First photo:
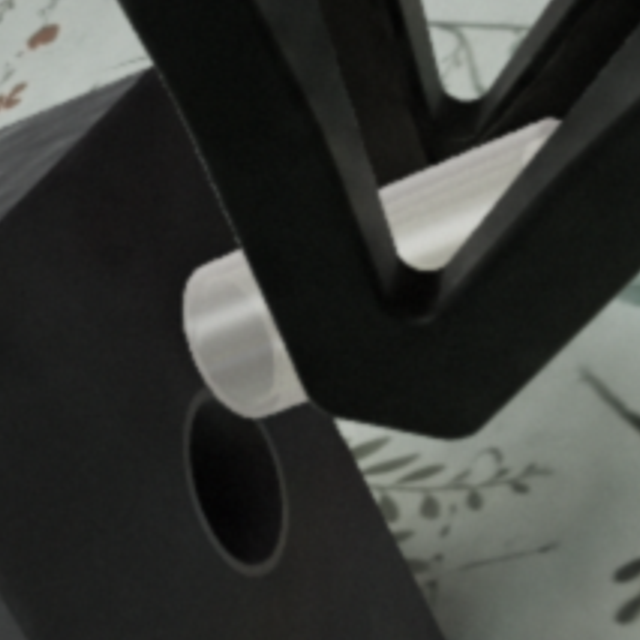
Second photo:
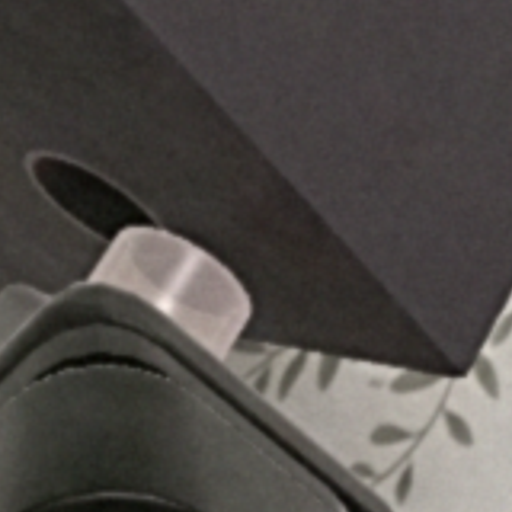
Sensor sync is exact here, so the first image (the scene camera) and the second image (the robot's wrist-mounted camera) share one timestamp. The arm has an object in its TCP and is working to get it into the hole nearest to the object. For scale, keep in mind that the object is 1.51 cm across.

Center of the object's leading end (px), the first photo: (233, 341)
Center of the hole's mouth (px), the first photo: (237, 479)
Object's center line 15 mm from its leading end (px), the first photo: (367, 287)
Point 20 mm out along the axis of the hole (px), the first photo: (430, 427)
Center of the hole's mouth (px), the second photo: (98, 207)
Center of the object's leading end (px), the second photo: (183, 275)
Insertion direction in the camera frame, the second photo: [0.52, -0.79, 0.33]
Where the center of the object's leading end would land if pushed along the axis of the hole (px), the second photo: (199, 251)
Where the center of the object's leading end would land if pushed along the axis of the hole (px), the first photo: (206, 349)
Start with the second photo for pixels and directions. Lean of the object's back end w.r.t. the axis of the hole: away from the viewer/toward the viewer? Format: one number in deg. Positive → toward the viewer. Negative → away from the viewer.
6
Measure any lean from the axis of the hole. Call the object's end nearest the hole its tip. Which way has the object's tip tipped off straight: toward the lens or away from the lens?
Away from the lens, by 6°.
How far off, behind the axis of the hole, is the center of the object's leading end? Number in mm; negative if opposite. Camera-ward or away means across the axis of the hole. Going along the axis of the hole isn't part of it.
-6.1
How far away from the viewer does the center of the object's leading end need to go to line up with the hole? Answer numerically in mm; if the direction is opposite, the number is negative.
6.1
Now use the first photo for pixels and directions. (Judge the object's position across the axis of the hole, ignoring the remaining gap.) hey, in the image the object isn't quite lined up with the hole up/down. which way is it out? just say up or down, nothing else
up
